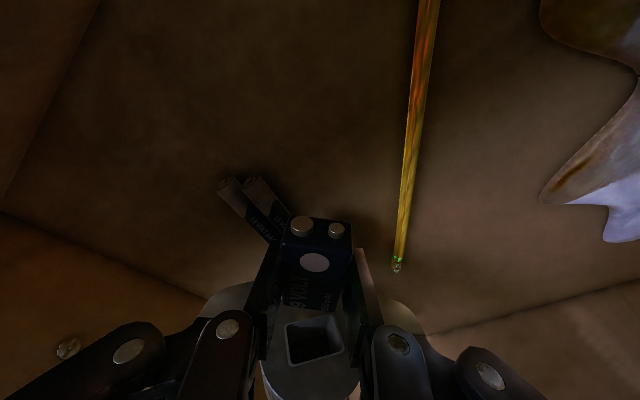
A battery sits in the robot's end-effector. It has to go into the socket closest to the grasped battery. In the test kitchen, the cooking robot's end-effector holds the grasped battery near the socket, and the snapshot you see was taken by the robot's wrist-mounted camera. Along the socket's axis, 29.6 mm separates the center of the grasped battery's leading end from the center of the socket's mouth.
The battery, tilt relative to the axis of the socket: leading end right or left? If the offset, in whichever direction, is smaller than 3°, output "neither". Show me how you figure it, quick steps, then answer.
Leading end at x=310, y=293
30 mm back along its center line: x=315, y=256
If it were straight, that would be at x=316, y=256
The difference has a component of 1.2 px left
At about 2.39 px/mm, that's 1.2 / 2.39 = 0.5 mm
Its back end leans asin(0.5 / 30) = 1° that way, so its leading end points right
So: neither
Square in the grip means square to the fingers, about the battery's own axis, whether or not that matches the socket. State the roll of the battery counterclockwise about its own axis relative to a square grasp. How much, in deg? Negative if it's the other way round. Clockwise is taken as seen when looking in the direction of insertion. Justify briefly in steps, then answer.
Across its leading end, its midline runs from x=285, y=290 to x=336, y=297
Square in the fingers, that would run from x=285, y=291 to x=336, y=295
So it's rolled about 4° clockwise
So: -4
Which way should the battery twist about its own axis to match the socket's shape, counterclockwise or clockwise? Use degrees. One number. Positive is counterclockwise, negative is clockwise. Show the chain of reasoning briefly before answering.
Across its leading end, its midline runs from x=285, y=290 to x=336, y=297
Matched to the socket, that would run from x=285, y=299 to x=335, y=288
So it's rolled about 21° clockwise
So: 21
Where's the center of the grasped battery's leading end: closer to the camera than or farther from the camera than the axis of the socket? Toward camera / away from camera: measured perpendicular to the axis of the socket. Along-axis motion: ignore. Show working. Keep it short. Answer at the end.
Leading end at x=310, y=293, socket at x=313, y=337
Gap along the axis ≈ 29.6 mm
Pushed straight in, it lands at x=306, y=320
Its miss has a component of 15.4 px farther from the camera
Scale that way ≈ 1.9 px/mm
Offset = 15.4 / 1.9 = 8.1 mm
So: farther
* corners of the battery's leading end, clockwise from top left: x=289, y=275, x=336, y=282, x=335, y=314, x=281, y=306
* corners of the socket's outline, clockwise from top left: x=285, y=325, x=332, y=314, x=343, y=350, x=291, y=365
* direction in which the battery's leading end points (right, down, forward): [-0.09, 0.79, 0.60]
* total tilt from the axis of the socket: 1°
